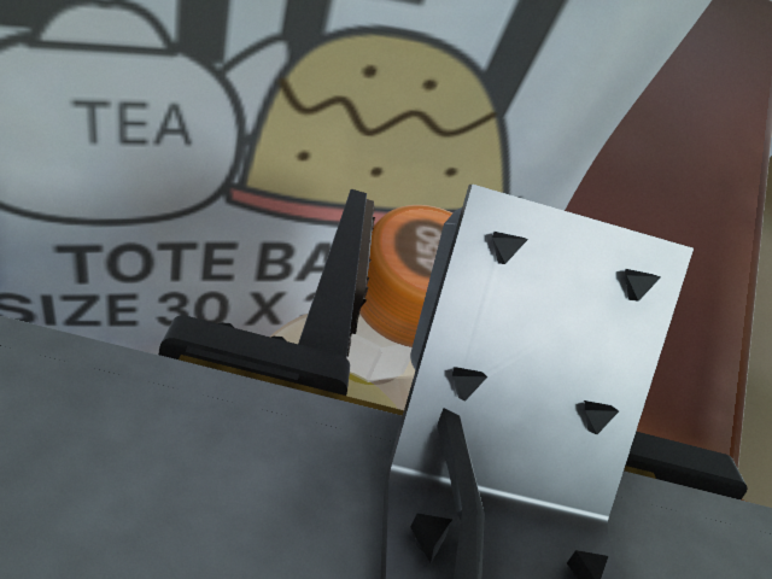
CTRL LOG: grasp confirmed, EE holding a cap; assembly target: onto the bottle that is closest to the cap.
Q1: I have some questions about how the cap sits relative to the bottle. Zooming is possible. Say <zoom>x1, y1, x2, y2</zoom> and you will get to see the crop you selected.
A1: <zoom>320, 230, 550, 460</zoom>
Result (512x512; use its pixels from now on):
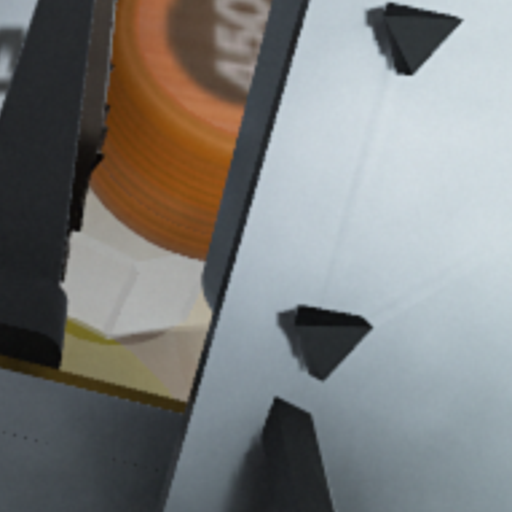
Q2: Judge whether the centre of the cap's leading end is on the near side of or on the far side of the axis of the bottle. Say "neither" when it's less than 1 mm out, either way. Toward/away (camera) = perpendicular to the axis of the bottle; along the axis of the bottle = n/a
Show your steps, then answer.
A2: Leading end at (205, 147), bottle at (140, 175)
Gap along the axis ≈ 6.2 mm
Pushed straight on, it lands at (190, 178)
Its miss has a component of 18.4 px to the far side
Scale that way ≈ 6.71 px/mm
Offset = 18.4 / 6.71 = 2.7 mm
So: Far side
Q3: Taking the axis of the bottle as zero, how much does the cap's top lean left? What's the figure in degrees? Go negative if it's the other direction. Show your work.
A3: Leading end at (205, 147)
10 mm back along its center line: (230, 93)
If it were straight, that would be at (230, 93)
The difference has a component of 0.1 px right
At about 9.11 px/mm, that's 0.1 / 9.11 = 0.0 mm
Its top leans asin(0.0 / 10) = 0° that way
So: 0
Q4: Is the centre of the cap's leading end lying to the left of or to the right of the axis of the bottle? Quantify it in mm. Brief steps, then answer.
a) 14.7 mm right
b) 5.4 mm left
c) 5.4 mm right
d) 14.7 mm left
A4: Leading end at (205, 147), bottle at (140, 175)
Gap along the axis ≈ 6.2 mm
Pushed straight on, it lands at (190, 178)
Its miss has a component of 46.4 px right
Scale that way ≈ 8.57 px/mm
Offset = 46.4 / 8.57 = 5.4 mm
So: c
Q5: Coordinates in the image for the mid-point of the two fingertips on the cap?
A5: (229, 67)
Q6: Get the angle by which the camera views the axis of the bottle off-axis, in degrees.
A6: 38°
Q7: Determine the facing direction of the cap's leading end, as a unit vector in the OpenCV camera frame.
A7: [-0.25, 0.59, 0.77]
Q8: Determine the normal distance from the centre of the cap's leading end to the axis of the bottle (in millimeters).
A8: 6.1 mm
